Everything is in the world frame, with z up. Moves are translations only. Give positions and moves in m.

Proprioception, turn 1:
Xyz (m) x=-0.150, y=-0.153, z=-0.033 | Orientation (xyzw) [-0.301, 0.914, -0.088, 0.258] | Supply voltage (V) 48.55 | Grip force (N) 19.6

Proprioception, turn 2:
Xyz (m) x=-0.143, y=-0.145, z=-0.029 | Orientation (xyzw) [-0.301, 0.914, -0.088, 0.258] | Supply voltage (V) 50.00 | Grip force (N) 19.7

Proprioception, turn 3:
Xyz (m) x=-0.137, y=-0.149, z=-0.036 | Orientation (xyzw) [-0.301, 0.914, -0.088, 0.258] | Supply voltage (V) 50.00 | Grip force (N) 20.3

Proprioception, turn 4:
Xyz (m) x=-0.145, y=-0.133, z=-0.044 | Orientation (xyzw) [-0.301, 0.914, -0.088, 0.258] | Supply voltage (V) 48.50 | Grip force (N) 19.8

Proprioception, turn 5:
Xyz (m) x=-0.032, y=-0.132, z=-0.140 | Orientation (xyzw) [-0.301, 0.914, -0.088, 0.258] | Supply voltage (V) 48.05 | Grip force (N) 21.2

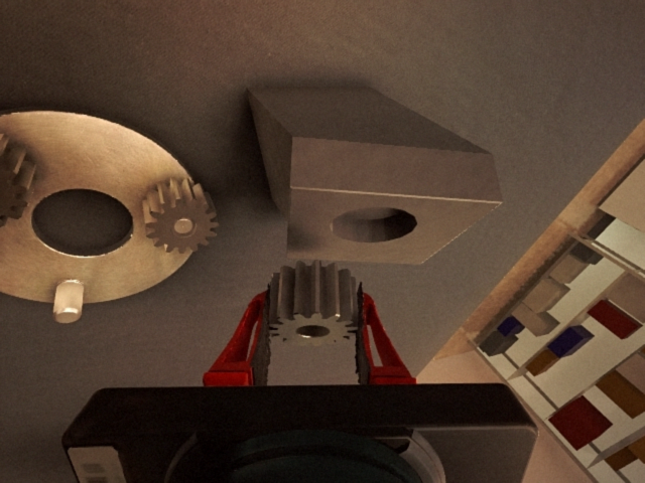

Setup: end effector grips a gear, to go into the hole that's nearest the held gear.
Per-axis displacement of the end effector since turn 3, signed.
x=0.105, y=0.017, z=-0.104
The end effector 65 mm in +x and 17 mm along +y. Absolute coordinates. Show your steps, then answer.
Now at x=-0.032, y=-0.132, z=-0.140
Move by x=0.065, y=0.017, z=0.000
x: -0.032 + 0.065 = 0.033
y: -0.132 + 0.017 = -0.115
z: -0.140 + 0.000 = -0.140
=> x=0.033, y=-0.115, z=-0.140
